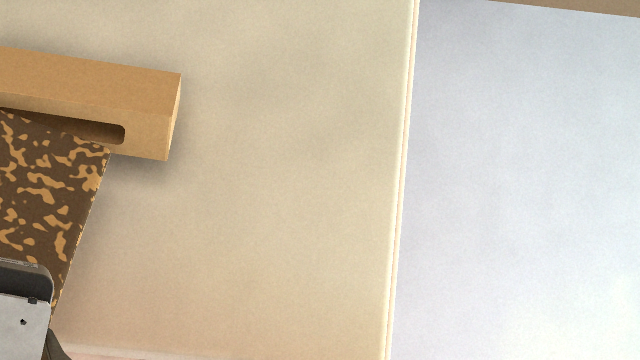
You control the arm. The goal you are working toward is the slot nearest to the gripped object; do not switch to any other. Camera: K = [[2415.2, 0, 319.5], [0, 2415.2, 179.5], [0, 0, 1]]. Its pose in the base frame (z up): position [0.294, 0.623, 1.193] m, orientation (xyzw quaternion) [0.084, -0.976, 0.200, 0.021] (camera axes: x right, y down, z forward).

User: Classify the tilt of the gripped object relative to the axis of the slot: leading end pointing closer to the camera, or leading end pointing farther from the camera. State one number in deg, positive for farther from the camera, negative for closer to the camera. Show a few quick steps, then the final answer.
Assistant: If it were straight, the gripped object would be seen about 40° from end-on
It's seen about 54° from end-on
Its tail end leans 54 - 40 = 14° farther from the camera, so its leading end points closer to the camera
Answer: -14

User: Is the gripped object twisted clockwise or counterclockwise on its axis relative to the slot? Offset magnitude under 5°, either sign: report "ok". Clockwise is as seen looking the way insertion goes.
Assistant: Clockwise

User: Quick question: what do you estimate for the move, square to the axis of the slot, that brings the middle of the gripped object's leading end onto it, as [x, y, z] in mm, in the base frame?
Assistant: [-3.7, 0.1, -0.5]

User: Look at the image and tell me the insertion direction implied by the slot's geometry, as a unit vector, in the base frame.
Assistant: [0.02, -0.89, -0.46]

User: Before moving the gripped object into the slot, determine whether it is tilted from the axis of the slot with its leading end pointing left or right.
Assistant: Right

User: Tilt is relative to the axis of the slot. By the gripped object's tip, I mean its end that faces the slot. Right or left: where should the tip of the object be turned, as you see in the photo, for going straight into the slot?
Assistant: left

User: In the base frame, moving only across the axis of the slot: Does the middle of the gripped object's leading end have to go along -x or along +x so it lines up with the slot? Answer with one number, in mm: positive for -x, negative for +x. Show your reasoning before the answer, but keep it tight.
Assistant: Move right ≈ 3.8 mm, along [-0.99, 0.04, -0.14]
Move farther from the camera ≈ -0.1 mm, along [0.14, 0.46, -0.88]
x: 3.8 × -0.99 + -0.1 × 0.14 = -3.8 mm
Answer: 3.8

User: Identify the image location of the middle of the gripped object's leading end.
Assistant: [41, 128]

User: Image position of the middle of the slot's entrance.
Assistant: [49, 124]

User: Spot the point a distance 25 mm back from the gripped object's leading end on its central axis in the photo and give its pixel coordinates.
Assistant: [26, 164]

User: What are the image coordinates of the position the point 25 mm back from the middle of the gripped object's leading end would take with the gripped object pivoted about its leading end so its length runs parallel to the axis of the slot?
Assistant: [32, 158]

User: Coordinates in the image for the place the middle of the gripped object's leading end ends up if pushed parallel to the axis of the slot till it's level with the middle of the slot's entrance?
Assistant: [42, 122]
